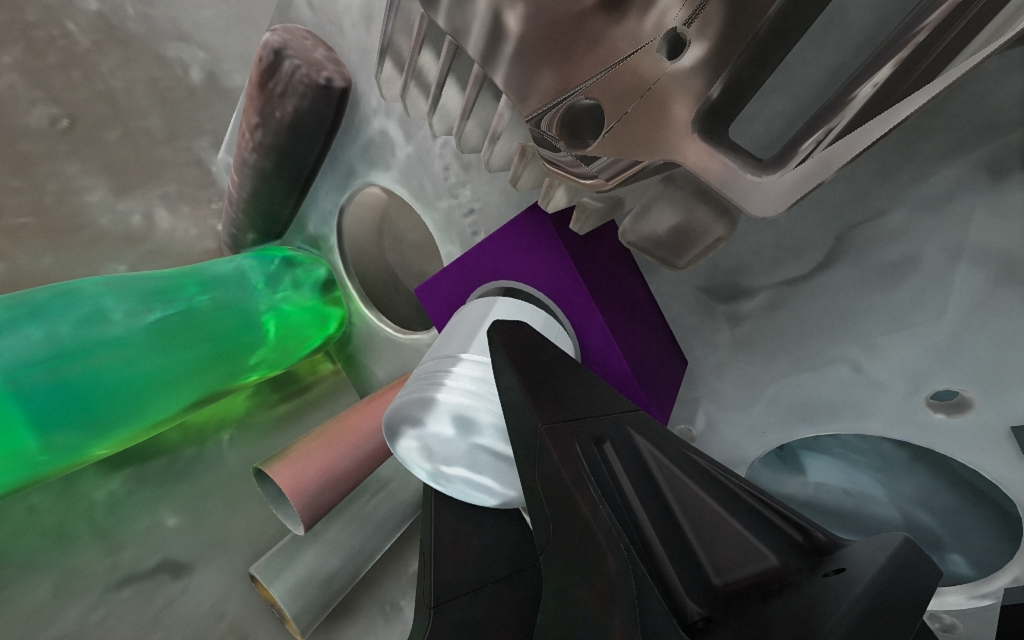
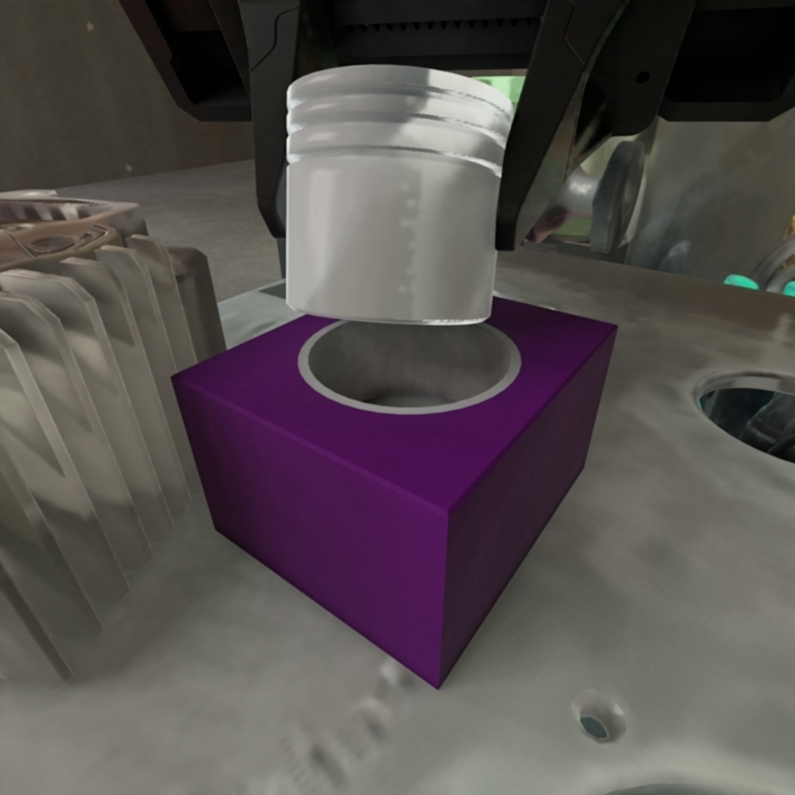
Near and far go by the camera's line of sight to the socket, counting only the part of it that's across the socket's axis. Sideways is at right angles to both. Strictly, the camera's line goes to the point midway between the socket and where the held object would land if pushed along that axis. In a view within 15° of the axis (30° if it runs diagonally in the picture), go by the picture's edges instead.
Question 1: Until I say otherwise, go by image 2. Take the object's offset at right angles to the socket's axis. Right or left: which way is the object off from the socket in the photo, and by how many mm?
Left, 4.5 mm
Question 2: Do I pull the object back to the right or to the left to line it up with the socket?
right
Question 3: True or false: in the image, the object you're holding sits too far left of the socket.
True
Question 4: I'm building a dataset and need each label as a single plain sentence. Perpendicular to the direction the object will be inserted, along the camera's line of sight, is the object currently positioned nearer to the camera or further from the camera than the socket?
It is positioned further from the camera.
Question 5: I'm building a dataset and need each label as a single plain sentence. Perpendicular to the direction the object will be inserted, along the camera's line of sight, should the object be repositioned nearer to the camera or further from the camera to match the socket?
It should be repositioned nearer to the camera.
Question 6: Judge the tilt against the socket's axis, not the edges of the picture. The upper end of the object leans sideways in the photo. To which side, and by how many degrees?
Right, 4.2°
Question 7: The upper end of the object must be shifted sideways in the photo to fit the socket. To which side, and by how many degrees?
Left, 4.2°
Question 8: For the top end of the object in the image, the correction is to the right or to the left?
left
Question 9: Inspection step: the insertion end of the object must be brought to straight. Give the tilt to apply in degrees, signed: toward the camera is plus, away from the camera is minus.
-17.9°
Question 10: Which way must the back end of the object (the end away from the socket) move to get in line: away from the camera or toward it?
Toward it
